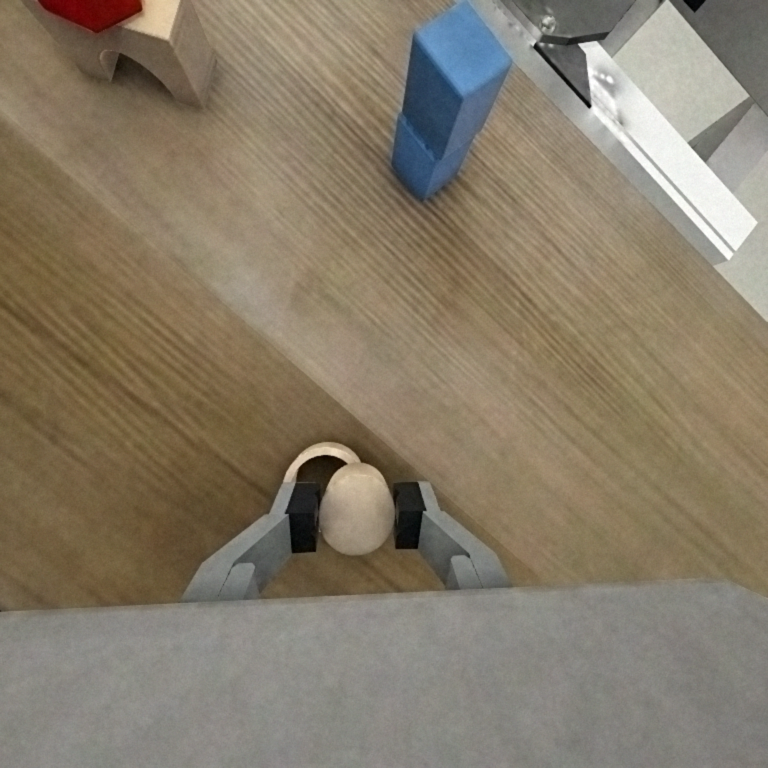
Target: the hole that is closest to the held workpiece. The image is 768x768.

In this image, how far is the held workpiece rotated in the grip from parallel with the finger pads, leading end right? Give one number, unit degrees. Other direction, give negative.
0
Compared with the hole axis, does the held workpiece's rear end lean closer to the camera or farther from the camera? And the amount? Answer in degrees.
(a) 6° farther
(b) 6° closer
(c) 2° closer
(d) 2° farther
b
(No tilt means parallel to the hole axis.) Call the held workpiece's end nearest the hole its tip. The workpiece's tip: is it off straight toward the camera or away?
Away, by 6°.
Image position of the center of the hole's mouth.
(324, 489)
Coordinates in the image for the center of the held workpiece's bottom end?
(357, 493)
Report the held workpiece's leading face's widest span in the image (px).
63
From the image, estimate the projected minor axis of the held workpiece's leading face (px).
59
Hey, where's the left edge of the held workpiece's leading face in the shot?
(327, 489)
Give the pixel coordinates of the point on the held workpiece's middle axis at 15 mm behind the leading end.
(357, 503)
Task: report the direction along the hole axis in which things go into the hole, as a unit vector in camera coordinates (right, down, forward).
[-0.11, 0.03, 0.99]
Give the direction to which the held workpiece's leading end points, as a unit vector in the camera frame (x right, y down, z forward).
[-0.10, 0.13, 0.99]
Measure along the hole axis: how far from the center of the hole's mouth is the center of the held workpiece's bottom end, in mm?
2.3 mm
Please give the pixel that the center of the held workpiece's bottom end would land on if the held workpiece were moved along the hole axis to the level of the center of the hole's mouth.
(357, 491)
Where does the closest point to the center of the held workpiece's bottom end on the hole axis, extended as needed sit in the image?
(323, 491)
